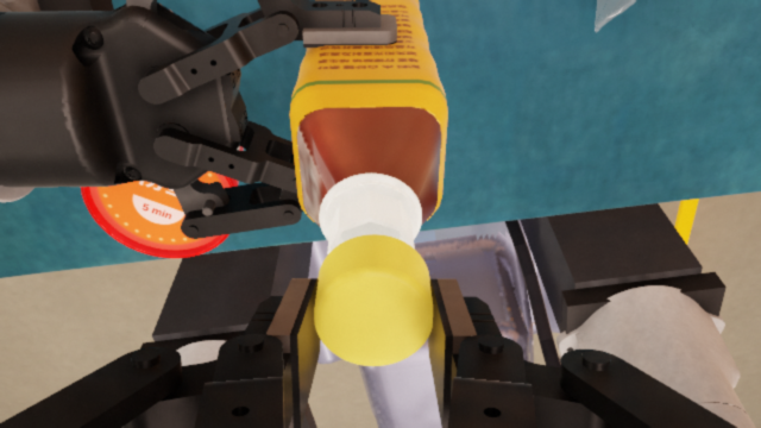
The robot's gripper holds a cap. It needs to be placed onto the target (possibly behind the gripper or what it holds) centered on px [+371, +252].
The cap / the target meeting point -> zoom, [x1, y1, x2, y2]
[300, 200, 490, 390]
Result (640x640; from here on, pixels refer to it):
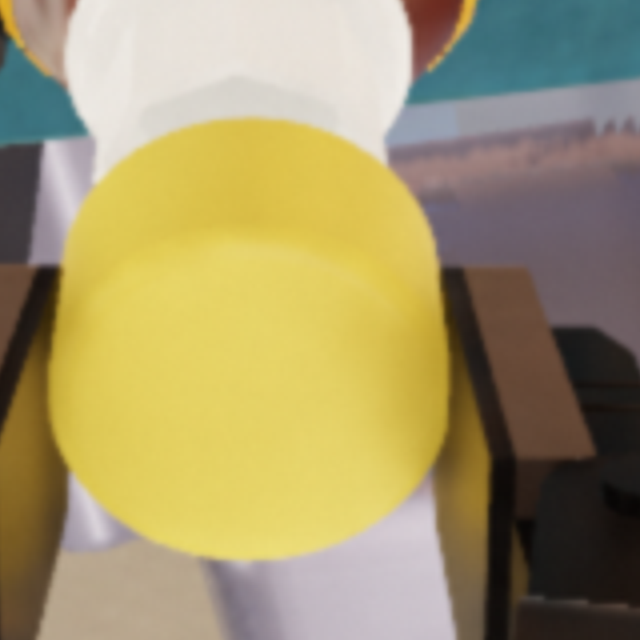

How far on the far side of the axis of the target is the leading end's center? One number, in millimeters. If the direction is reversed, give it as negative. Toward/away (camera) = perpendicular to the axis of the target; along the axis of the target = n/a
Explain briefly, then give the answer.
Leading end at [249, 281], target at [240, 178]
Gap along the axis ≈ 13.4 mm
Pushed straight on, it lands at [248, 178]
Its miss has a component of 0.2 px farther from the camera
Scale that way ≈ 8.84 px/mm
Offset = 0.2 / 8.84 = 0.0 mm
Answer: 0.0

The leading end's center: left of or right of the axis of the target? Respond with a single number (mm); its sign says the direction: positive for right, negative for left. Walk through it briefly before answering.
Leading end at [249, 281], target at [240, 178]
Gap along the axis ≈ 13.4 mm
Pushed straight on, it lands at [248, 178]
Its miss has a component of 7.7 px right
Scale that way ≈ 11.41 px/mm
Offset = 7.7 / 11.41 = 0.7 mm
Answer: +0.7

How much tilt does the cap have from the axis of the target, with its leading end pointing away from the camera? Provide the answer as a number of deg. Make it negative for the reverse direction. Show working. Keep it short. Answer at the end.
If it were straight, the cap would be seen about 42° from end-on
It's seen about 33° from end-on
Its rear end leans 42 - 33 = 9° closer to the camera, so its leading end points farther from the camera
Answer: +9

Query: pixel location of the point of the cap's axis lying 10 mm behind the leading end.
[250, 352]

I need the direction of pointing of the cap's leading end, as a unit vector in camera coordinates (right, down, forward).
[-0.01, -0.44, 0.90]

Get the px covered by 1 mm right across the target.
11.4

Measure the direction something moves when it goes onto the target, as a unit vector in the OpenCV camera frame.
[-0.02, -0.58, 0.81]

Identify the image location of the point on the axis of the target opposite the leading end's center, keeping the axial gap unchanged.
[241, 281]

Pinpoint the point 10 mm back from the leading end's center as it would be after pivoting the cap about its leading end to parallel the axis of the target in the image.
[250, 368]
